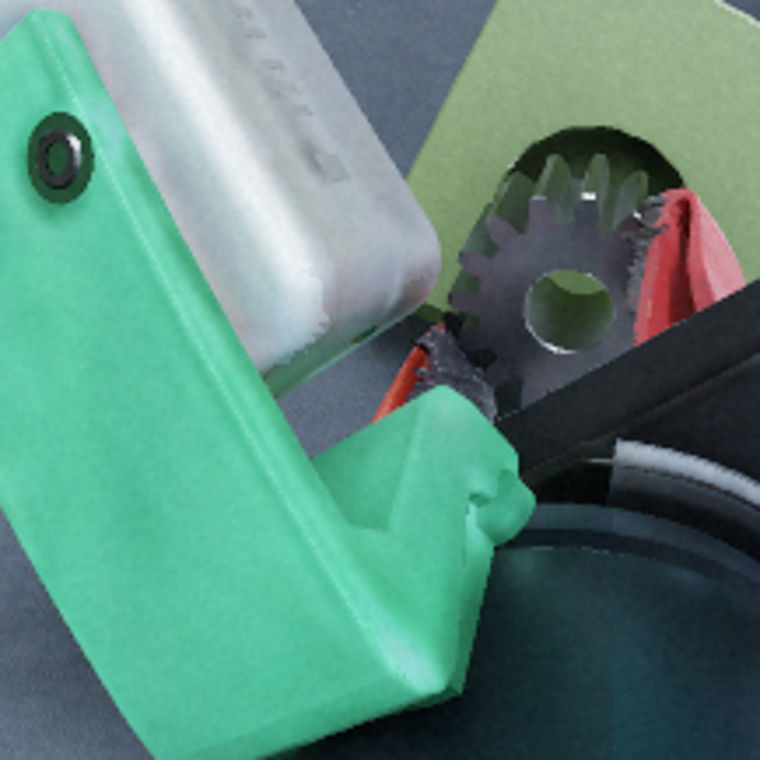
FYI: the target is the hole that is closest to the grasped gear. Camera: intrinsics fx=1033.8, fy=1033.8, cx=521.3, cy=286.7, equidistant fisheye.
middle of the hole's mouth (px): [591, 229]
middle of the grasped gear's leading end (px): [582, 257]
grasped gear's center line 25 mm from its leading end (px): [569, 310]
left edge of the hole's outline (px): [487, 227]
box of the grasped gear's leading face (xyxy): [476, 153, 691, 355]
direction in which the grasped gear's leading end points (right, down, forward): [0.15, -0.39, 0.91]
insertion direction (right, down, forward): [0.11, -0.21, 0.97]
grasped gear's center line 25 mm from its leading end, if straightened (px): [574, 284]
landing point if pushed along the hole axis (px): [586, 242]

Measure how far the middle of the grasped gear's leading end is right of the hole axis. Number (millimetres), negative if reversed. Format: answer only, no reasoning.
-1.0

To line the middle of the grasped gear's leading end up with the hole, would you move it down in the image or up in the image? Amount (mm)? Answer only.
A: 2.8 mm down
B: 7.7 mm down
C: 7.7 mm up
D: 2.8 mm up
D

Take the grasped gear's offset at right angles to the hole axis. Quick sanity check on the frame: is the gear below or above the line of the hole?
Below

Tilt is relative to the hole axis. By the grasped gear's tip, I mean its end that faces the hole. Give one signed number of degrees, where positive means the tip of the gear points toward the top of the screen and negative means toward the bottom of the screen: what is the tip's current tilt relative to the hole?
11

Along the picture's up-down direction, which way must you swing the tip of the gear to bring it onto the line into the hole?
Downward
